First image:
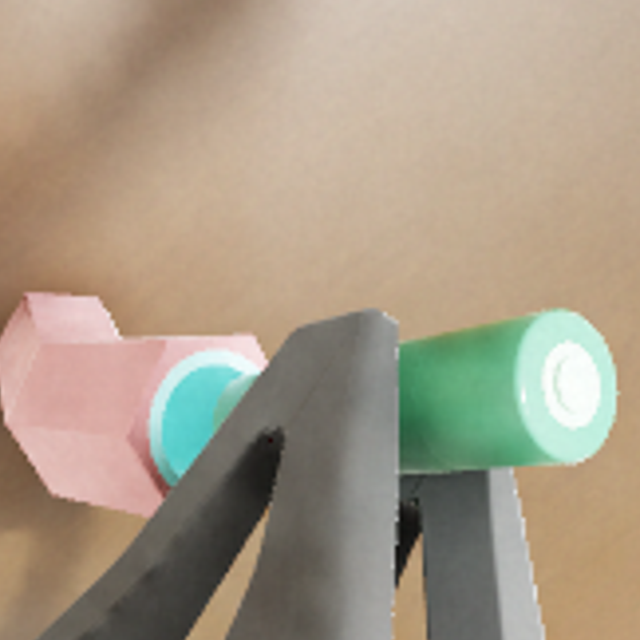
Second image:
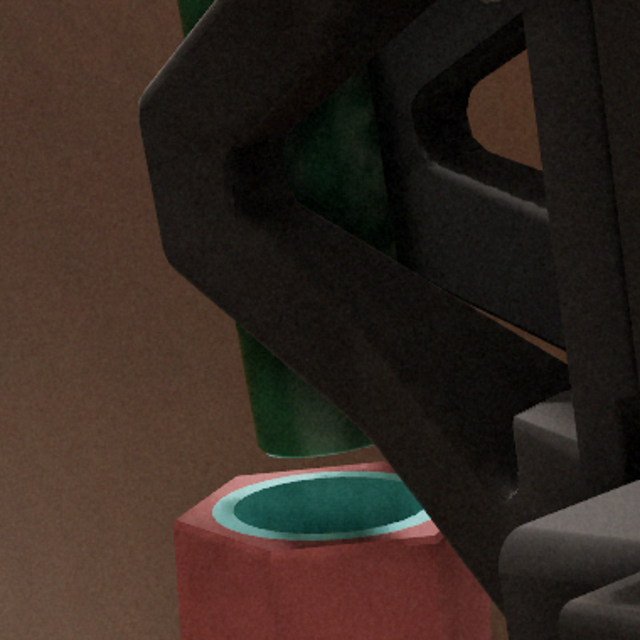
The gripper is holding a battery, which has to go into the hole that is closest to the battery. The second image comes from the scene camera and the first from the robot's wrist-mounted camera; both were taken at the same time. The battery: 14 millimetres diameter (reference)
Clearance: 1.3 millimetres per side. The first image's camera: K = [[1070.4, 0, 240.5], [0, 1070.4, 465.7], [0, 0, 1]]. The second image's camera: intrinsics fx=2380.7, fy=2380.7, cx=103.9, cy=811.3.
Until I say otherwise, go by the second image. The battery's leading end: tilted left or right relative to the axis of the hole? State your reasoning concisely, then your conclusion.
Leading end at (340, 437)
20 mm back along its center line: (300, 201)
If it were straight, that would be at (330, 199)
The difference has a component of 29.7 px left
At about 12.25 px/mm, that's 29.7 / 12.25 = 2.4 mm
Its tail end leans asin(2.4 / 20) = 7° that way, so its leading end points right
Final answer: Right
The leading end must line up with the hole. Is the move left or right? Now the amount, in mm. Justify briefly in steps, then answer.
Leading end at (340, 437), hole at (330, 504)
Gap along the axis ≈ 5.1 mm
Pushed straight in, it lands at (343, 495)
Its miss has a component of 13.1 px right
Scale that way ≈ 11.75 px/mm
Offset = 13.1 / 11.75 = 1.1 mm
Final answer: Left, 1.1 mm
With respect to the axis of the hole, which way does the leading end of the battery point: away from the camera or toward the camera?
Toward
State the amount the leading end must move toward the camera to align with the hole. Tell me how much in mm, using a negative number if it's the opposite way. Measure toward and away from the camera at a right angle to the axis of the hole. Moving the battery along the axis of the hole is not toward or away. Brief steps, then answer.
The second image: leading end at (340, 437), hole at (330, 504)
The first image: leading end at (255, 429), hole at (216, 427)
Let g be the gap along the axis, d the offset away from the second image's camera, and s the offset to the right in the second image
s ≈ 1.1 mm
In the second image it looks 5.6 mm out along the axis: 0.96 g + 0.28 d = 5.6
In the first image it looks 5.0 mm out along the axis: 0.55 g + 0.71 d + 0.43 s = 5.0
Solving: g = 5.1 mm, d = 2.4 mm
Final answer: 2.4
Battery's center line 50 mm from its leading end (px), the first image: (578, 384)
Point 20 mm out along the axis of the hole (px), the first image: (312, 436)
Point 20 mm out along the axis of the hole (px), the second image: (319, 268)
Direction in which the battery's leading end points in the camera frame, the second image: [0.20, 0.92, 0.33]
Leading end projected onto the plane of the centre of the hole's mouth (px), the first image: (232, 427)
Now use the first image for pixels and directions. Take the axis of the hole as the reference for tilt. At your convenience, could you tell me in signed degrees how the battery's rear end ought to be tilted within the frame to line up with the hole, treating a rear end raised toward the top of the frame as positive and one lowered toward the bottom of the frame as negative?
-8°
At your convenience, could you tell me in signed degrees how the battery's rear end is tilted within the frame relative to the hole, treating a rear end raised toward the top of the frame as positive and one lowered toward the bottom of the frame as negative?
+8°
